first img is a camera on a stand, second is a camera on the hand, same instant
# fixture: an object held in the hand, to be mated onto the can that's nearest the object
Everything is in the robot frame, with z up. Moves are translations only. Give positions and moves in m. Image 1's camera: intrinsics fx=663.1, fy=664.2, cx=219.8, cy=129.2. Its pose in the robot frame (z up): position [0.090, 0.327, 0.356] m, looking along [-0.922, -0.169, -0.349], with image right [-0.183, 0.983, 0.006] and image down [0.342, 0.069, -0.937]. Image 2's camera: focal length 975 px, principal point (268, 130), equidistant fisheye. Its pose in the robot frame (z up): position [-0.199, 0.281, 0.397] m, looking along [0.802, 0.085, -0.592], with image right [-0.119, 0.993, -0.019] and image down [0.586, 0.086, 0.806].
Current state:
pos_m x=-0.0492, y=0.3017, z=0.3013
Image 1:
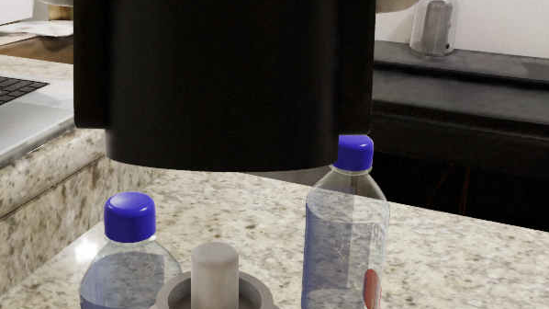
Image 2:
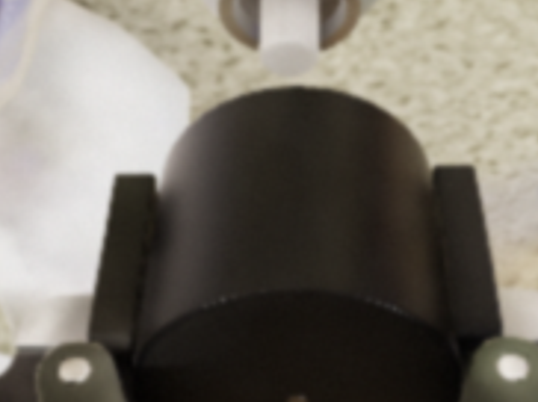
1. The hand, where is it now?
x=-0.0492, y=0.3017, z=0.3013
